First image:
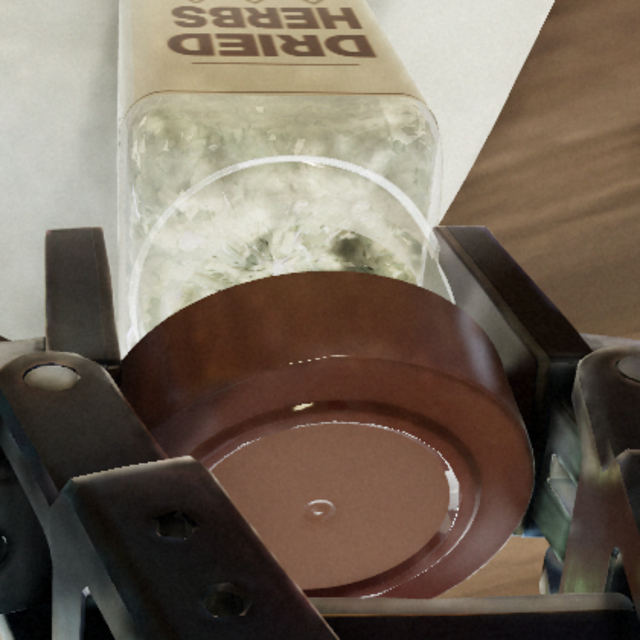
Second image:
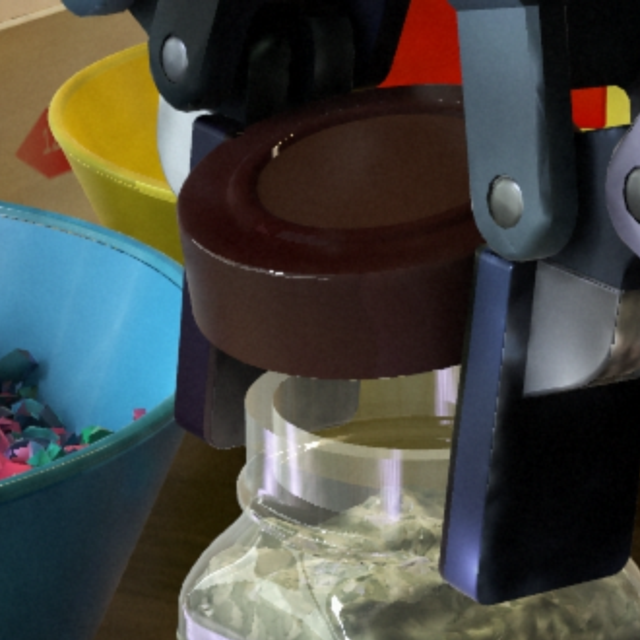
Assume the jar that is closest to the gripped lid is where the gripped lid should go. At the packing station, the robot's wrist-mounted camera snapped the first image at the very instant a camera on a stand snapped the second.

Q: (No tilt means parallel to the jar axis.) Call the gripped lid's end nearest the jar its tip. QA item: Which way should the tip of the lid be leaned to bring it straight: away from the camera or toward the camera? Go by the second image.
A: The tip should be leaned 10° toward the camera.

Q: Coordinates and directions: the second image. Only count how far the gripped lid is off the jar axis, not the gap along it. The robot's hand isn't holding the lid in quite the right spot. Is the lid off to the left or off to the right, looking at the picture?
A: It's off to the left.

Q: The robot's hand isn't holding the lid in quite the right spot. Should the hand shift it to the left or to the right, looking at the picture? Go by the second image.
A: It should shift it to the right.

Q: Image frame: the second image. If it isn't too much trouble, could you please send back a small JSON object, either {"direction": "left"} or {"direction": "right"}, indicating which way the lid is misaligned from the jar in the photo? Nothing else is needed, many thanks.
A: {"direction": "left"}

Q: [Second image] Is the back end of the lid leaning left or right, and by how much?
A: Left, 8°
